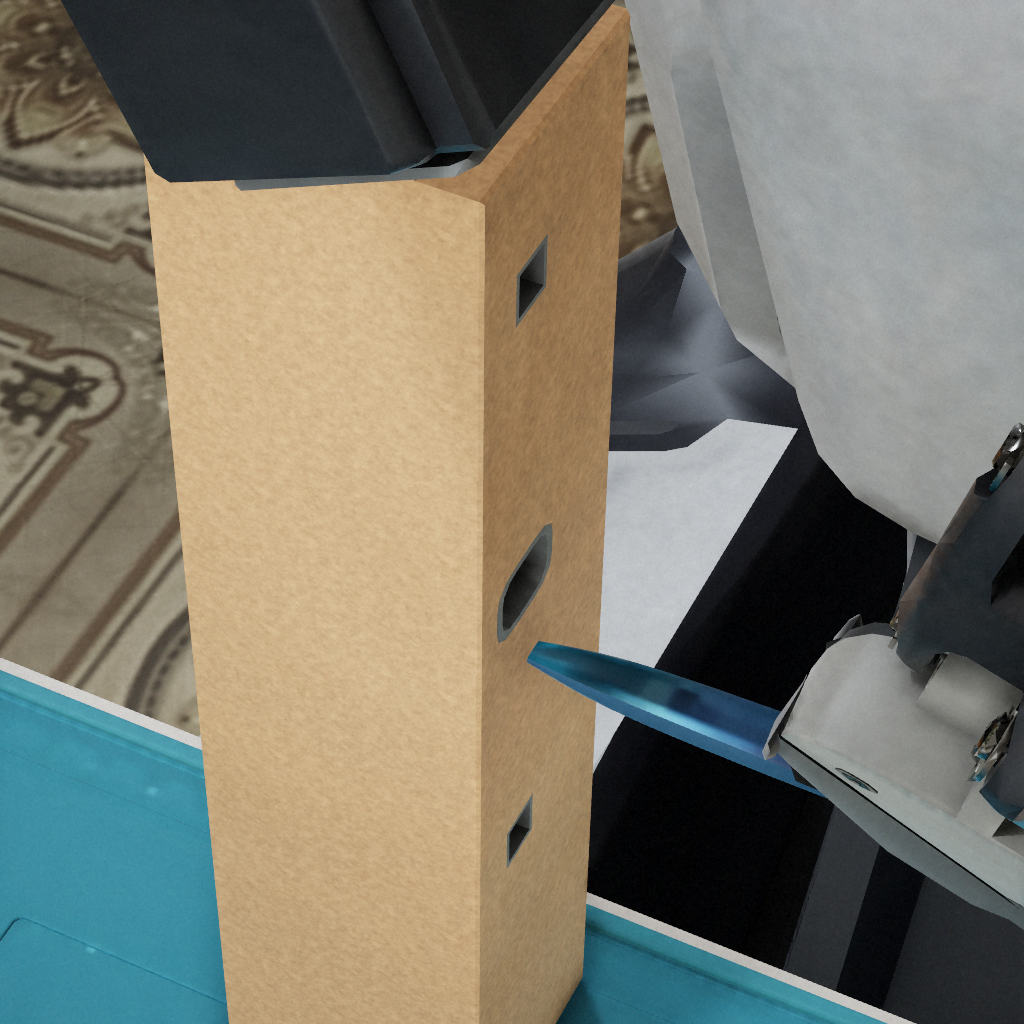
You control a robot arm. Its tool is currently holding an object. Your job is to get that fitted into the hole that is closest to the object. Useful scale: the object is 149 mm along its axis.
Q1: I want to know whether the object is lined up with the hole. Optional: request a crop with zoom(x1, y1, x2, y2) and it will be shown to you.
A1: zoom(400, 510, 740, 850)
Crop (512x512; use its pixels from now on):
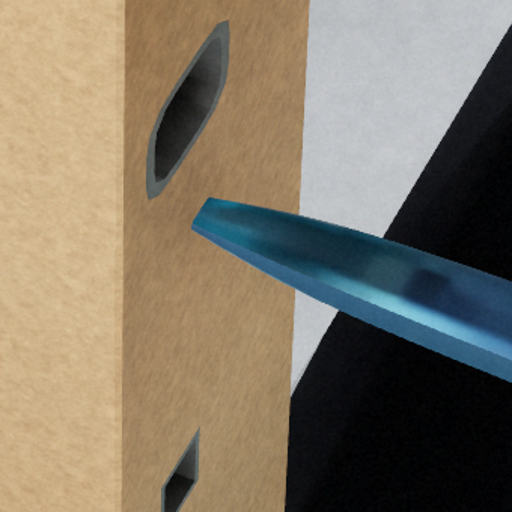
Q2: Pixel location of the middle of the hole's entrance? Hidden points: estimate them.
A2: x=188, y=109
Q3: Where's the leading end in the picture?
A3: x=200, y=213
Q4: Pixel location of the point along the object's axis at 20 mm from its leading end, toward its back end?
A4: x=421, y=297
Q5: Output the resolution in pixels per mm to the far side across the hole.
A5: 3.4
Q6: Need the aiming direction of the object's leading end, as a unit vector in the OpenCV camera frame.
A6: [-0.90, -0.33, 0.31]
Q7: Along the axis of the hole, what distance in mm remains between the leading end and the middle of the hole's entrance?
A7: 3.8 mm
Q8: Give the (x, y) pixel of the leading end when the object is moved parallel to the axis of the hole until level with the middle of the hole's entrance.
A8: x=159, y=197
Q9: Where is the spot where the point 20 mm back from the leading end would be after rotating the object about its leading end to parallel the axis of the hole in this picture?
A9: x=422, y=297
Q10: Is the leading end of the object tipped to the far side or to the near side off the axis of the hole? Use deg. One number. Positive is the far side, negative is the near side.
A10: 1
